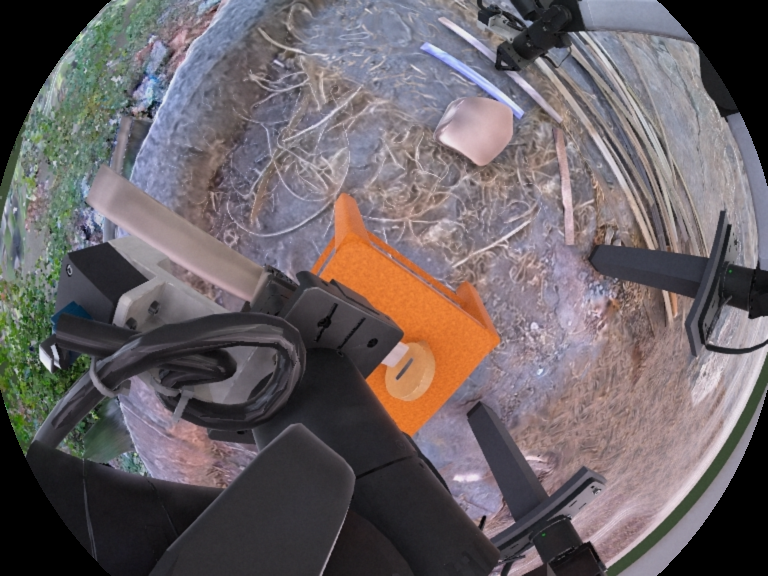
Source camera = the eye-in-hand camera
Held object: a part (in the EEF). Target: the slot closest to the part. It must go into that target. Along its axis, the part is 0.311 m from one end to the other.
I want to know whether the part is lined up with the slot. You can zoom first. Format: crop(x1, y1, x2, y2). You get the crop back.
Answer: crop(350, 300, 450, 400)
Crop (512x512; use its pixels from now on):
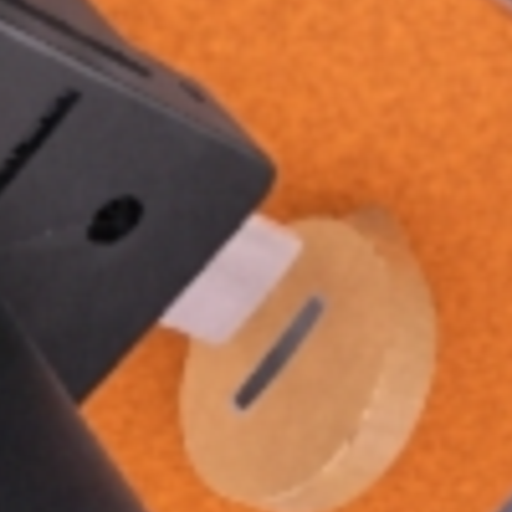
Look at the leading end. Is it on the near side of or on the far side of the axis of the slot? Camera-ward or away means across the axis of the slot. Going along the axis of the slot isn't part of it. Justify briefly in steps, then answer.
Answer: Leading end at [258, 292], slot at [278, 356]
Gap along the axis ≈ 15.5 mm
Pushed straight in, it lands at [311, 315]
Its miss has a component of 13.7 px to the near side
Scale that way ≈ 2.98 px/mm
Offset = 13.7 / 2.98 = 4.6 mm
Answer: near side
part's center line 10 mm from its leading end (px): [227, 277]
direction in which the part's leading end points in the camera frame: [0.66, 0.45, 0.60]
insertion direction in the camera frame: [0.76, 0.46, 0.46]
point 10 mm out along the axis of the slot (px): [244, 342]
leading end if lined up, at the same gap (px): [225, 334]
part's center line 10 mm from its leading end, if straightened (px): [222, 276]
